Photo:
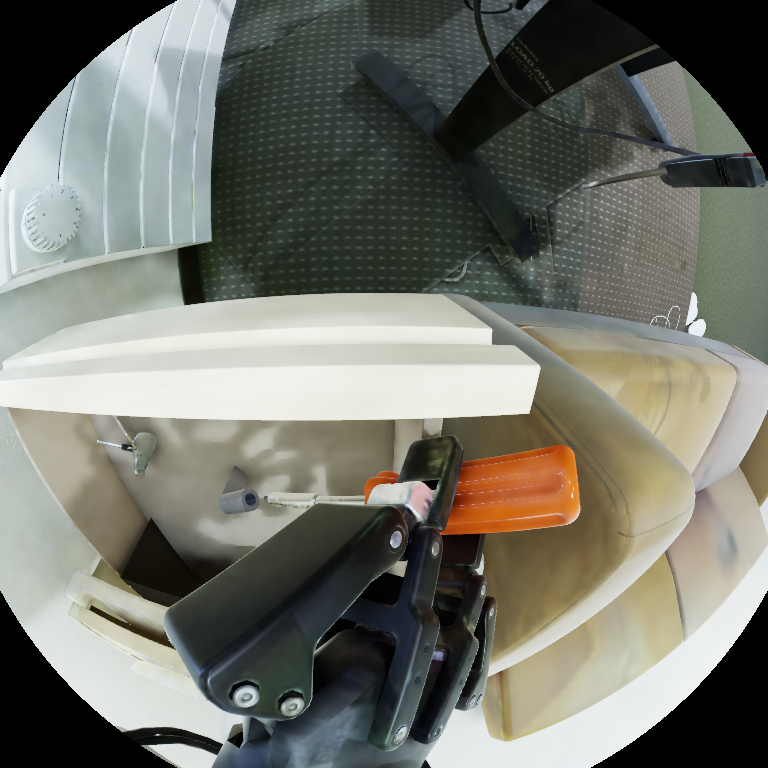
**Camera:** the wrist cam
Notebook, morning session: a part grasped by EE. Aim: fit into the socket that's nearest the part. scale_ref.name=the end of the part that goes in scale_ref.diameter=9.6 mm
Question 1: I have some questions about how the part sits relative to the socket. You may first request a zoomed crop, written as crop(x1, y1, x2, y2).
crop(220, 450, 320, 550)
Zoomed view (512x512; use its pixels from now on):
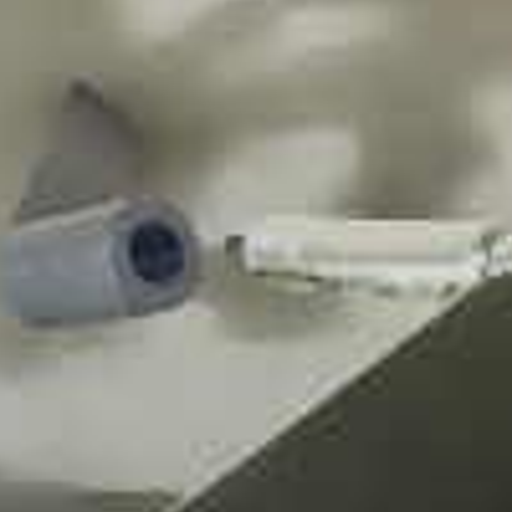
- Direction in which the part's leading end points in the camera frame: [-0.80, 0.24, 0.55]
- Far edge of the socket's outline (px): [182, 249]
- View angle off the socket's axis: 37.1°
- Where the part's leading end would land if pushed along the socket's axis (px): [152, 262]
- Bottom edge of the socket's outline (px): [165, 288]
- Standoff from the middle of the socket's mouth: 0.0174 m
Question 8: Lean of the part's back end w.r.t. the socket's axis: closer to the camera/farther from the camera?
Closer
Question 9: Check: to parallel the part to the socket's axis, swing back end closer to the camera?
No
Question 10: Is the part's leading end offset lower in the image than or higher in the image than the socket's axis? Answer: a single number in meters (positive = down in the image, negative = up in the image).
+0.0010
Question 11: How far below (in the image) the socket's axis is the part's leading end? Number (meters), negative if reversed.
+0.0010
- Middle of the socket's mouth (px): [156, 254]
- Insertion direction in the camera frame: [-0.86, 0.36, 0.37]
